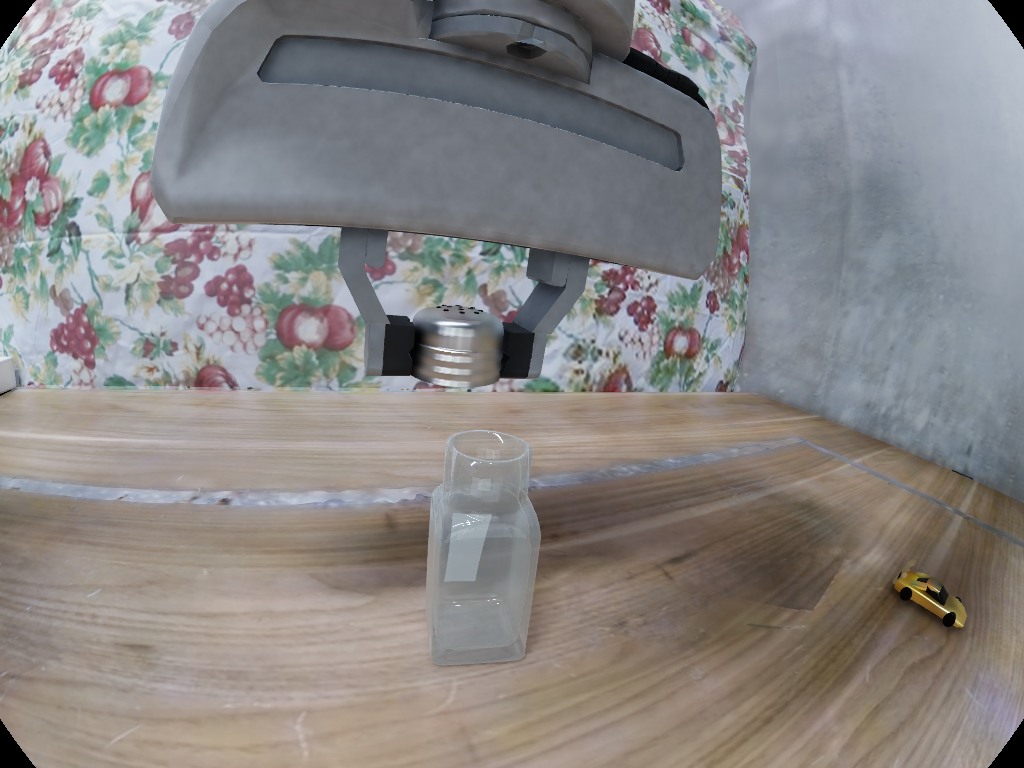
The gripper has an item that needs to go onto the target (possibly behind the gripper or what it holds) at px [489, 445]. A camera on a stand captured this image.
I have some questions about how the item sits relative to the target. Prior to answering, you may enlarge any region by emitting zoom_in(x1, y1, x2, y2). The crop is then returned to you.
zoom_in(330, 250, 580, 500)
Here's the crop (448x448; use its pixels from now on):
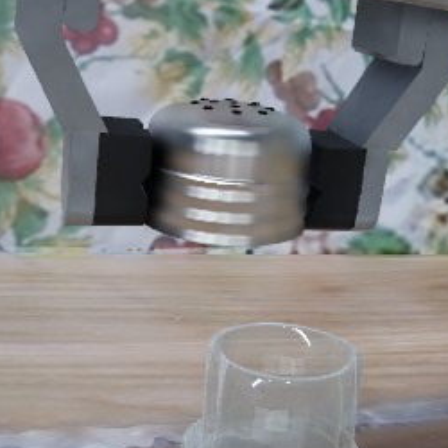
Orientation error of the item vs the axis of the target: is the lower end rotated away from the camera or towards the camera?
Away
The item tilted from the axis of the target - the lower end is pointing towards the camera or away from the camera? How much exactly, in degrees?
Away, 5°
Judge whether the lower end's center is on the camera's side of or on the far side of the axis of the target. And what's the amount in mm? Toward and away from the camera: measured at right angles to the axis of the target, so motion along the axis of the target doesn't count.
Far side, 8 mm
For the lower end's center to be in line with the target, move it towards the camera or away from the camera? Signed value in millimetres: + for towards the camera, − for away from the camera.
+8
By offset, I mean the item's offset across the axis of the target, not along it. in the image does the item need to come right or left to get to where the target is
right
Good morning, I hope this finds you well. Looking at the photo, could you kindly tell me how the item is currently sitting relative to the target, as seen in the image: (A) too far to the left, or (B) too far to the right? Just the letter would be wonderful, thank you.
A
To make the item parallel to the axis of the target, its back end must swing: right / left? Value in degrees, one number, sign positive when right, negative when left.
-1
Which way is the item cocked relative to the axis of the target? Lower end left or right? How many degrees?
Left, 1°
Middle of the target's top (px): (285, 350)
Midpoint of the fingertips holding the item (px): (217, 225)
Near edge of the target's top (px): (286, 383)
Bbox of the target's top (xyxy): [207, 322, 363, 383]
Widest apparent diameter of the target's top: 157 px
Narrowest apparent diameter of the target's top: 59 px
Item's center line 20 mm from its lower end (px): (231, 115)
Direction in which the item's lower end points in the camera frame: [-0.13, 0.94, 0.31]
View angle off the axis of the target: 68°
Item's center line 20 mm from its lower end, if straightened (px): (229, 114)
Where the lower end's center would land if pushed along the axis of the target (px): (213, 329)
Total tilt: 5°
